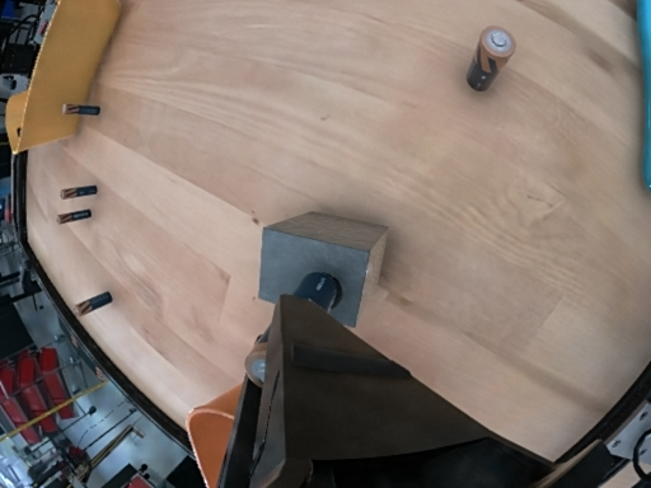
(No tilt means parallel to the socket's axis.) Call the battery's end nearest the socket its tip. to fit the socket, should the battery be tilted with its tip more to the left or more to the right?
right
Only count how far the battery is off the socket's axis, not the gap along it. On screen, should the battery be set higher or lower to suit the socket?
lower
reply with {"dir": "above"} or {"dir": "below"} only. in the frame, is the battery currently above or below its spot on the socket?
{"dir": "above"}
